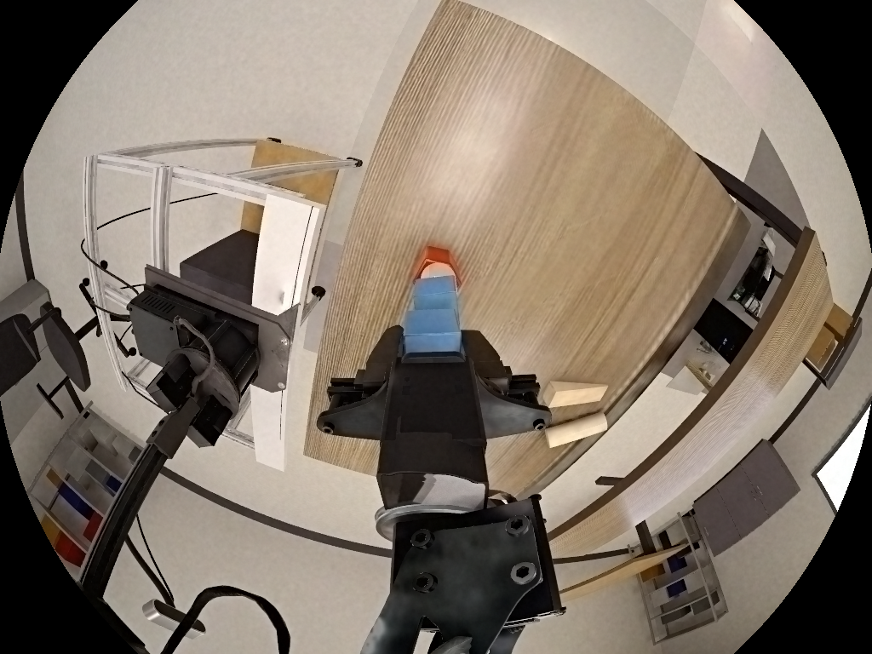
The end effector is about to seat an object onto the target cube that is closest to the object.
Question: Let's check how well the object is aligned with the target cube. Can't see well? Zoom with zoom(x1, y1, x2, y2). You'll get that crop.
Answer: zoom(380, 260, 480, 360)
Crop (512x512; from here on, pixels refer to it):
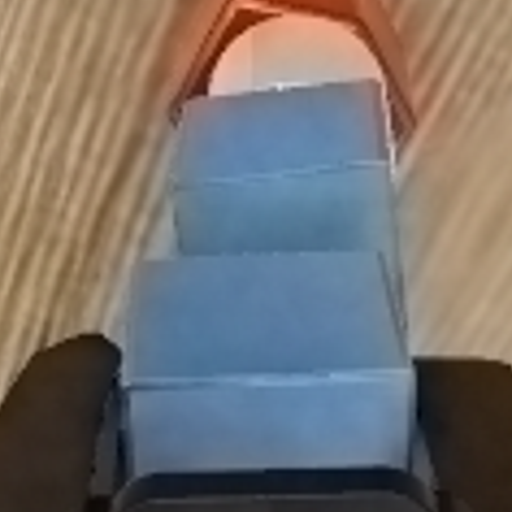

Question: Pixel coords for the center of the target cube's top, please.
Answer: (292, 275)

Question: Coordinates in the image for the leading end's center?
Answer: (262, 364)

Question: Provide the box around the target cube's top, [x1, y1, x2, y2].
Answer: [164, 160, 413, 382]

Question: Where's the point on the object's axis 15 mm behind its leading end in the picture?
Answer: (267, 431)

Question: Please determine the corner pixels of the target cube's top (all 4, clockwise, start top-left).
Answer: (164, 186), (392, 160), (413, 360), (200, 382)

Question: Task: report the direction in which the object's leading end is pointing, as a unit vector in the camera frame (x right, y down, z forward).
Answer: [-0.05, -0.48, 0.87]

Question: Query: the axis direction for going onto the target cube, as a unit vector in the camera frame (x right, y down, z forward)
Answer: [0.01, -0.52, 0.86]

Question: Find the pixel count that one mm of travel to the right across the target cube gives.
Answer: 7.7

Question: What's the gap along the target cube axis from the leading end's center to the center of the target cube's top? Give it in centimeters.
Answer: 1.85 cm

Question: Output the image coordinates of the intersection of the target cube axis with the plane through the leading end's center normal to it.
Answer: (292, 350)

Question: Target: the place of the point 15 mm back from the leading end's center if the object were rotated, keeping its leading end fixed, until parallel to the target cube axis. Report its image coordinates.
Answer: (259, 435)

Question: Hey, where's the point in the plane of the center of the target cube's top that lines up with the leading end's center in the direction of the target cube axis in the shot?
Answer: (265, 288)

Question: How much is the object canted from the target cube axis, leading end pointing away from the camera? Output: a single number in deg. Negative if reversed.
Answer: 2.3

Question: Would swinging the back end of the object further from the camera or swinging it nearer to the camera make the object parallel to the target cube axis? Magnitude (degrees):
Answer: further, 2.3 degrees

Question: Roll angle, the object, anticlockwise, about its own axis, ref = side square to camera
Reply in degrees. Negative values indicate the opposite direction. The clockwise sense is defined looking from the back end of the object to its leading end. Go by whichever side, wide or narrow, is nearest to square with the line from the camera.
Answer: -2.5

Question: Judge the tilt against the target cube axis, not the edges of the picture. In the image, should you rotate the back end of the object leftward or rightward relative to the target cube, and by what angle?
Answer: Leftward, 3.2°

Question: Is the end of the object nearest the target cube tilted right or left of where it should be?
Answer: left

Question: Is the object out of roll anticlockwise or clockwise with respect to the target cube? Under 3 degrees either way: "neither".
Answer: clockwise

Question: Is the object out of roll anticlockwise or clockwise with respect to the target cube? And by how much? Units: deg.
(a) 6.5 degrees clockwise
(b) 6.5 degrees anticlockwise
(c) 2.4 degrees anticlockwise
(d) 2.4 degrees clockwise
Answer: a

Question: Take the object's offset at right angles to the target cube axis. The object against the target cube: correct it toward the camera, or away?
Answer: toward the camera

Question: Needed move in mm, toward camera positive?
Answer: 2.0 mm

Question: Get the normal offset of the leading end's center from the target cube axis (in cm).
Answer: 0.41 cm
